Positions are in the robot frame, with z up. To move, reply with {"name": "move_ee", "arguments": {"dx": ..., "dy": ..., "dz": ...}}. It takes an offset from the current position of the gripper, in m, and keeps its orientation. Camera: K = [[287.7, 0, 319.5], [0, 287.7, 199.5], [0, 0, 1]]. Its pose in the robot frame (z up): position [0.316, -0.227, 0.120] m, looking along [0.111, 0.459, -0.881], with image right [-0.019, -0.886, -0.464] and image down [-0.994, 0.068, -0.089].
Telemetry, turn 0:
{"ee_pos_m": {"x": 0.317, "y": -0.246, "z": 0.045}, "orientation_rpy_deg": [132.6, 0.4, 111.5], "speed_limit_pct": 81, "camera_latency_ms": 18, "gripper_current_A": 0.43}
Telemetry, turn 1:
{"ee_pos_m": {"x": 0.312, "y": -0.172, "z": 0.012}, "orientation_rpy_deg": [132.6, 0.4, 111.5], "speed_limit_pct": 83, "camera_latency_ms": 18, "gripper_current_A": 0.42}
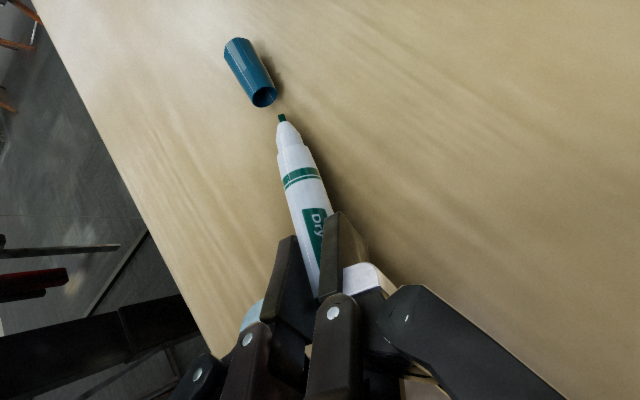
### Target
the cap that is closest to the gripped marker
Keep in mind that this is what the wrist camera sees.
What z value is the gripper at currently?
0.012
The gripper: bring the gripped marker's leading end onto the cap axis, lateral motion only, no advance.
{"name": "move_ee", "arguments": {"dx": -0.001, "dy": 0.001, "dz": 0.003}}
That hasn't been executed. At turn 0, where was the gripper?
{"x": 0.317, "y": -0.246, "z": 0.045}
